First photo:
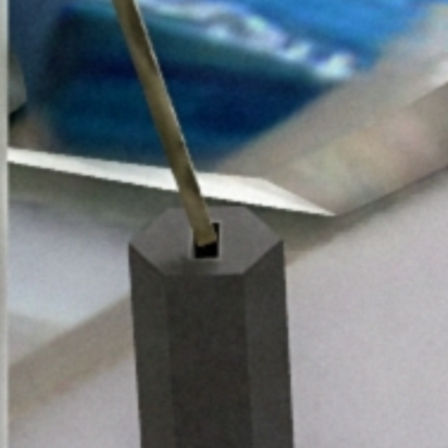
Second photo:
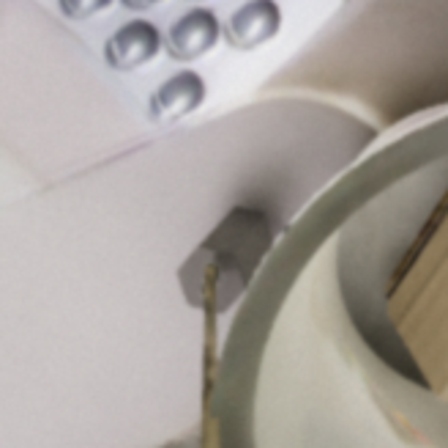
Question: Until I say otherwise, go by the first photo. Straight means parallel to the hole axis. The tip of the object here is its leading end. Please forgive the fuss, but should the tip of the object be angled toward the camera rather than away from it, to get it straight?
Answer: No
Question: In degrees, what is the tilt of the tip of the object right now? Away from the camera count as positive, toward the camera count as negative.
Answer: -3°
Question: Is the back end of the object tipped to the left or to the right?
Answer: left
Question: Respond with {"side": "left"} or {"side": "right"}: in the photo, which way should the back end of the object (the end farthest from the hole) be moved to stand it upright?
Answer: {"side": "right"}
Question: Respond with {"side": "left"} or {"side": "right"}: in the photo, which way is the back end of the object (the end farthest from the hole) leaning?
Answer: {"side": "left"}
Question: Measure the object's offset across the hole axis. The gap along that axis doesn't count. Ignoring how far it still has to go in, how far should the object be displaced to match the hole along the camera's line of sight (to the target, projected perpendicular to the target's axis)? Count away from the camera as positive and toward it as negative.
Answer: +3.0 mm
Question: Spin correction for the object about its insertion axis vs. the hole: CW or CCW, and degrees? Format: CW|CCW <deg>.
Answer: CW 9
